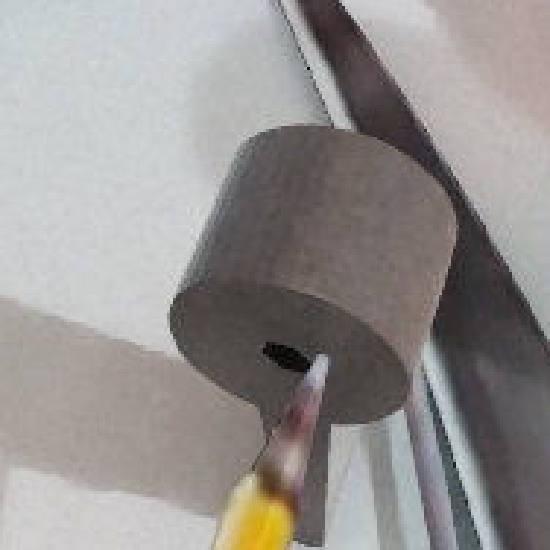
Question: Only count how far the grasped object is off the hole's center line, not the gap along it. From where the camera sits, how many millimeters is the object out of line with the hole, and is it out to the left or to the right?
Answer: 5 mm, to the right
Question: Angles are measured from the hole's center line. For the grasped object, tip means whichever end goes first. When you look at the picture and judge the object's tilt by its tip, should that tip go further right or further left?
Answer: The tip should go further left.
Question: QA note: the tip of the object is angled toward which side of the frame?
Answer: Right
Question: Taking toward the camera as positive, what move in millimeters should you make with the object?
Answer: -6 mm
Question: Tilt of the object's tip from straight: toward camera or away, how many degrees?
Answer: Toward, 6°
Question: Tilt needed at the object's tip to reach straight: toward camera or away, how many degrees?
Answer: Away, 6°
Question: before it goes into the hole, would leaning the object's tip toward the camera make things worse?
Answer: yes
